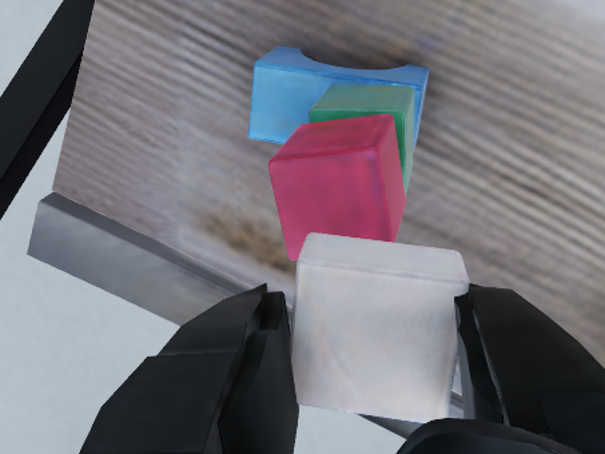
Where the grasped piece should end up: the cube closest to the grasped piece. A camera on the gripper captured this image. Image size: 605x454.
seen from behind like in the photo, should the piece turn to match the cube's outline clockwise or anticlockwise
anticlockwise

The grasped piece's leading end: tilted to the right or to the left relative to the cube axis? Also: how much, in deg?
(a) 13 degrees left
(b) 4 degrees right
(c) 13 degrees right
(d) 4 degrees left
d

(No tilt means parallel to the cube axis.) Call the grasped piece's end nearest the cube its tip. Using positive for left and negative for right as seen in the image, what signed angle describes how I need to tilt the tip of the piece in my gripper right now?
-4°

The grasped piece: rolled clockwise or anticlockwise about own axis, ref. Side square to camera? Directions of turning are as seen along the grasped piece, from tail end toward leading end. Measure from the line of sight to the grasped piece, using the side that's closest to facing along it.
clockwise

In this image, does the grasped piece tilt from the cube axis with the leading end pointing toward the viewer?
no

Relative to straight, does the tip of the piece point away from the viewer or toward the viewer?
away
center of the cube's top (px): (329, 208)
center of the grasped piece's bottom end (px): (375, 307)
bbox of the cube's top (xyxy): [264, 148, 394, 262]
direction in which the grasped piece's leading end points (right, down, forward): [0.10, -0.22, 0.97]
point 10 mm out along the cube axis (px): (320, 226)
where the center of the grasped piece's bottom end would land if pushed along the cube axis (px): (395, 228)
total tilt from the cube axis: 12 degrees
